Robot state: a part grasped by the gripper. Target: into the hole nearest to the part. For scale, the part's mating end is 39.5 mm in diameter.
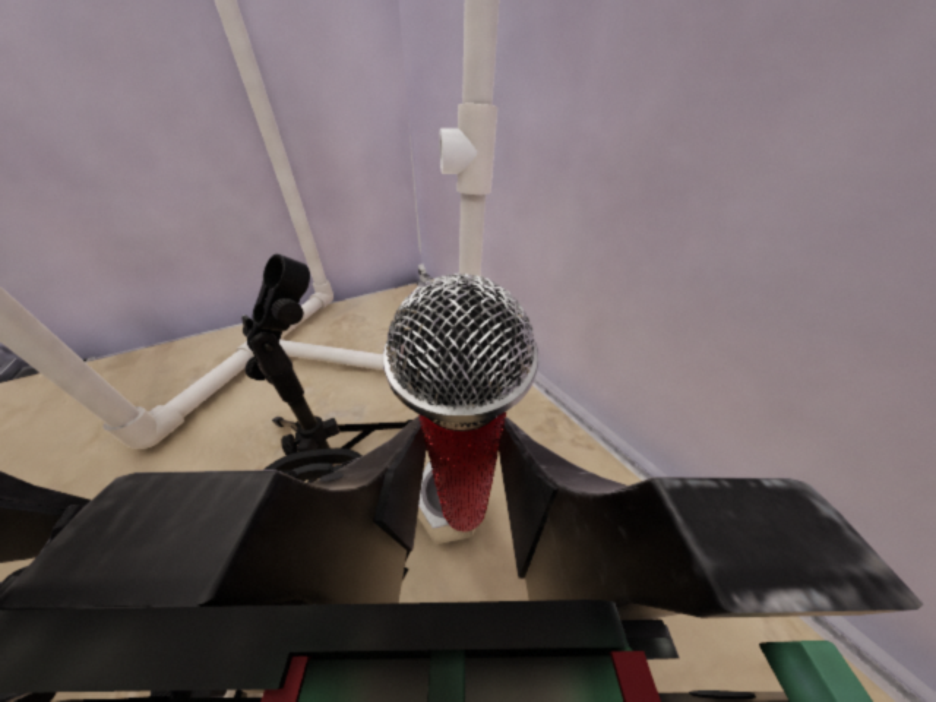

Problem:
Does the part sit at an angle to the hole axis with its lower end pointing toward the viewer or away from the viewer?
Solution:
away
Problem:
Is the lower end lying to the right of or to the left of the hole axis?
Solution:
right
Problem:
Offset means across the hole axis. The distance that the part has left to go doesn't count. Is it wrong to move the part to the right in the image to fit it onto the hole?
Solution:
Yes
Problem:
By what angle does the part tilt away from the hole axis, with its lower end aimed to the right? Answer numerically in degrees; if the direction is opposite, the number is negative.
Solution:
1
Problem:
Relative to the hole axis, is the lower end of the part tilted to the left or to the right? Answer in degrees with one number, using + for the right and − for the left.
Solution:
1
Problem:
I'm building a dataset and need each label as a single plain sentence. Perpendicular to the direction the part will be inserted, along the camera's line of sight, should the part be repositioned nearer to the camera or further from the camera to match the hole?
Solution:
It should be repositioned further from the camera.
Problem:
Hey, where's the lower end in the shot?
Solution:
(464, 507)
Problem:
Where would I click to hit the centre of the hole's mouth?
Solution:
(448, 488)
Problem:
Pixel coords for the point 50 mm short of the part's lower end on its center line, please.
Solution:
(464, 489)
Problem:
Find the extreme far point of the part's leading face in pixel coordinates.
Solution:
(463, 484)
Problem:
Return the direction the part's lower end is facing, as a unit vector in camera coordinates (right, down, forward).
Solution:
[0.00, 0.68, 0.73]
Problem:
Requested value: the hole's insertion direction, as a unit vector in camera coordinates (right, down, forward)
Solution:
[-0.01, 0.79, 0.62]
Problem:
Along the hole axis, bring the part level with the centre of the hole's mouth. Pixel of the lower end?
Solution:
(464, 510)
